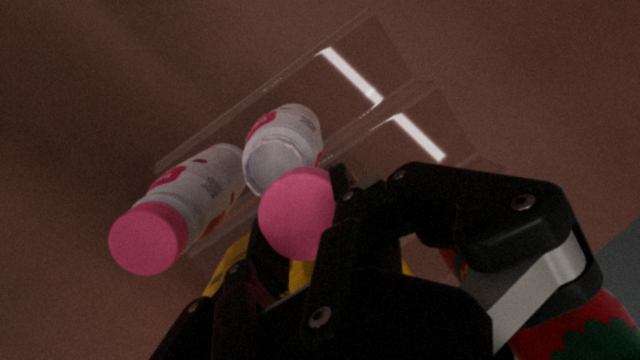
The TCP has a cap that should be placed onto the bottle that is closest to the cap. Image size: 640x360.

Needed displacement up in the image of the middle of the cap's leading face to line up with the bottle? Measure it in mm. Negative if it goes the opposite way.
+11.1
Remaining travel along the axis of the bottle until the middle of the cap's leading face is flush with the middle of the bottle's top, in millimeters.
Unclear when looking along the axis: roughly 16 to 37 mm. A side view would settle it.
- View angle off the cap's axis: 16 deg
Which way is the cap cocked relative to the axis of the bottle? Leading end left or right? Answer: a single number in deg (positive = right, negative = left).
+6
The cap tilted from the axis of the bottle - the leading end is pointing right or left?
Right
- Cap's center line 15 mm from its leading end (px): x=303, y=216
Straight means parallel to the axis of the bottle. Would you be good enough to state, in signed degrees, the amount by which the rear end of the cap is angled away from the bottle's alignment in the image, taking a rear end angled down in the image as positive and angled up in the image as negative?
-3°
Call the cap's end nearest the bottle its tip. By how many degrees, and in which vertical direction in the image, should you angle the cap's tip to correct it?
3° up
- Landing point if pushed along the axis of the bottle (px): x=308, y=190
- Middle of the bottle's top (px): x=273, y=170
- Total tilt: 7 deg
